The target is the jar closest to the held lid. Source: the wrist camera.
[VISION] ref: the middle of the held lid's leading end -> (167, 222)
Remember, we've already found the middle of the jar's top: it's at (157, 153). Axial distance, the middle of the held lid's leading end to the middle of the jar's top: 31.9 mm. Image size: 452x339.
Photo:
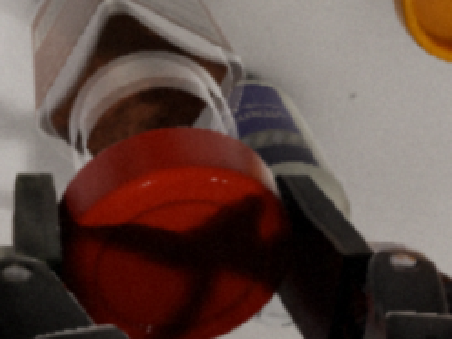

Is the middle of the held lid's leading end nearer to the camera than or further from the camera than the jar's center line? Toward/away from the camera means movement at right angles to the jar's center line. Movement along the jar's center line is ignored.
Nearer
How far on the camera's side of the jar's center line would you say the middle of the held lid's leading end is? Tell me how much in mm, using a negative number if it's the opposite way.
3.3
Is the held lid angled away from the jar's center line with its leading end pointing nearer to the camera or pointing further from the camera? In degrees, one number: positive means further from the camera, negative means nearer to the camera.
-4
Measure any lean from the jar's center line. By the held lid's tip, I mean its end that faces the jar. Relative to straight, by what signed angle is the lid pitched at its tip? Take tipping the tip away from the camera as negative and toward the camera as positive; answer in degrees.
+4°
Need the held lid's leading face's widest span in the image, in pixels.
227 px
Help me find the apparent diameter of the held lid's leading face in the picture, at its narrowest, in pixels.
174 px
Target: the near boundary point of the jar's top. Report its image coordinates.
(136, 80)
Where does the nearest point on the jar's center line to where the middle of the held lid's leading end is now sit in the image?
(179, 233)
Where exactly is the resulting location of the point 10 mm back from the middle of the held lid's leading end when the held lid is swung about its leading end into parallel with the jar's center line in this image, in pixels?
(175, 252)
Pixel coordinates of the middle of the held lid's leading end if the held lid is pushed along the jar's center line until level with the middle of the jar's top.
(146, 144)
